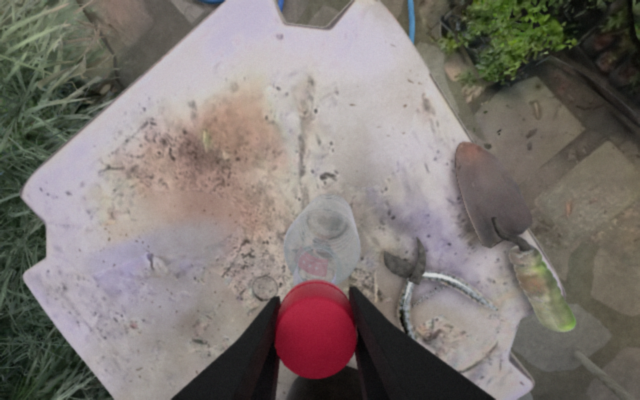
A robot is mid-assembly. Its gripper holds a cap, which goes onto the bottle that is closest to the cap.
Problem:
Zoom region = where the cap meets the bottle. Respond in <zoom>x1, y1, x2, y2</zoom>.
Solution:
<zoom>220, 240, 380, 400</zoom>
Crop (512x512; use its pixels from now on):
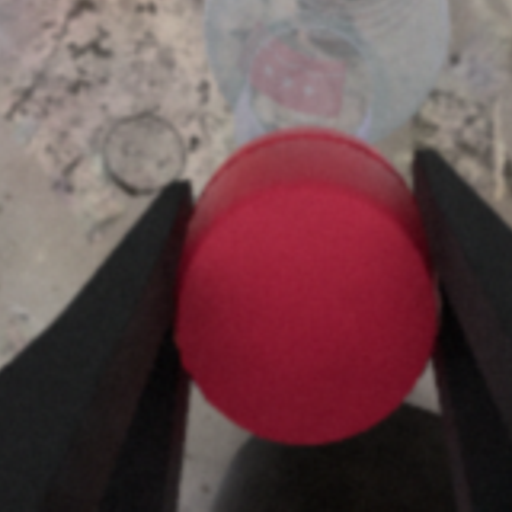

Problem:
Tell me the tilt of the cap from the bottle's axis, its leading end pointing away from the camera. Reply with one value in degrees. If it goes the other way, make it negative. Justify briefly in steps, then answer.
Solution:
If it were straight, the cap would be seen about 34° from end-on
It's seen about 27° from end-on
Its rear end leans 34 - 27 = 7° nearer to the camera, so its leading end points further from the camera
So: 7

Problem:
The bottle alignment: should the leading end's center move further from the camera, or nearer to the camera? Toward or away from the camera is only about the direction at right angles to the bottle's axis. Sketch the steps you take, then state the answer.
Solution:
Leading end at (306, 240), bottle at (301, 128)
Gap along the axis ≈ 33.9 mm
Pushed straight on, it lands at (325, 126)
Its miss has a component of 6.7 px nearer to the camera
Scale that way ≈ 5.19 px/mm
Offset = 6.7 / 5.19 = 1.3 mm
So: Further

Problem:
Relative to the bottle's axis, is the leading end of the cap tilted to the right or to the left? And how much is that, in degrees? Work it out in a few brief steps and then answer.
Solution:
Leading end at (306, 240)
10 mm back along its center line: (306, 280)
If it were straight, that would be at (298, 288)
The difference has a component of 6.5 px to the right
At about 8.07 px/mm, that's 6.5 / 8.07 = 0.8 mm
Its rear end leans asin(0.8 / 10) = 5° that way, so its leading end points to the left
So: Left, 5°

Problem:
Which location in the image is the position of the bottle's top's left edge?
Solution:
(233, 113)

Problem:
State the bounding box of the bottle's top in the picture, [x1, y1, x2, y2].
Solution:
[233, 62, 369, 192]

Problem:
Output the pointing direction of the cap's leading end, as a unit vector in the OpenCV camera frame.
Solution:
[-0.02, -0.02, 1.00]

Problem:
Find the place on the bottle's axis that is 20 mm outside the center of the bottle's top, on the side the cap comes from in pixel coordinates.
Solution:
(287, 187)

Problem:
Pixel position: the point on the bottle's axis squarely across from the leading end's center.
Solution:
(274, 241)
